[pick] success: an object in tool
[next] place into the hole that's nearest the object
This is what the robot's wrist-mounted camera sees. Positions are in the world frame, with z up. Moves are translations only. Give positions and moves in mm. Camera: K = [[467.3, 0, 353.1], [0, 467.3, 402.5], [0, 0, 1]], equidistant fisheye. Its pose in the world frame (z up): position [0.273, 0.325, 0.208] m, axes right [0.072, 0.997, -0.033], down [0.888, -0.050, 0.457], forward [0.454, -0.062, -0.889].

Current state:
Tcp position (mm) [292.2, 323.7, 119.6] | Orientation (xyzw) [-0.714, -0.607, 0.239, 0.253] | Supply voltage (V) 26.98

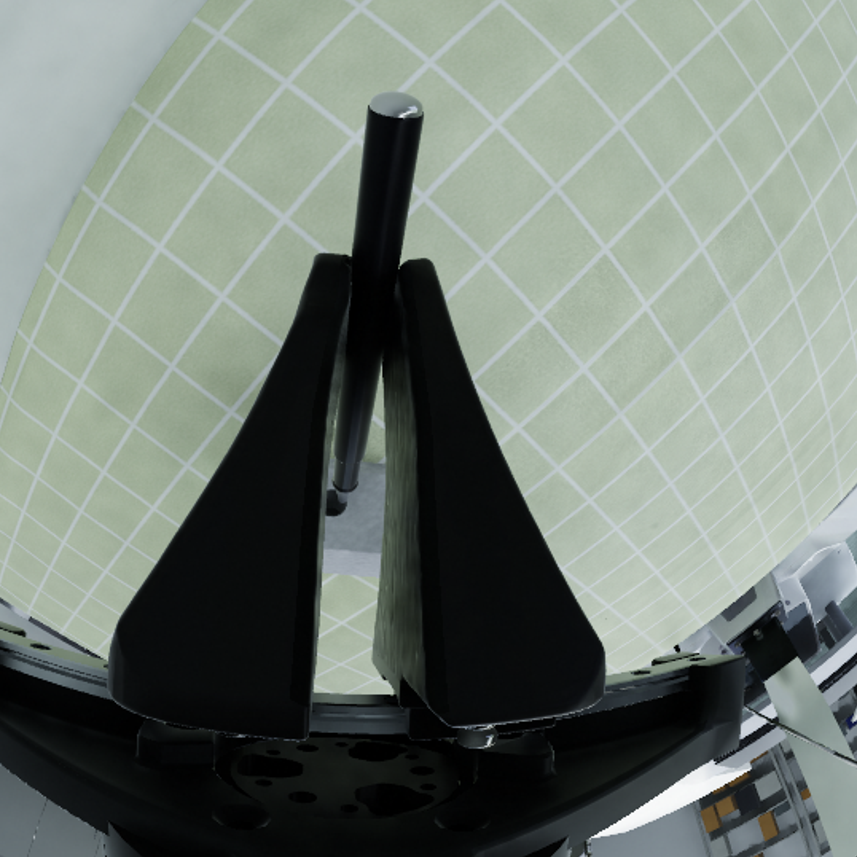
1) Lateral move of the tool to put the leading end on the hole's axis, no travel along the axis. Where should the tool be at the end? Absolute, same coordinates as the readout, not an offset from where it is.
[290.2, 320.4, 117.2]
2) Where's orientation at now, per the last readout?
[-0.714, -0.607, 0.239, 0.253]
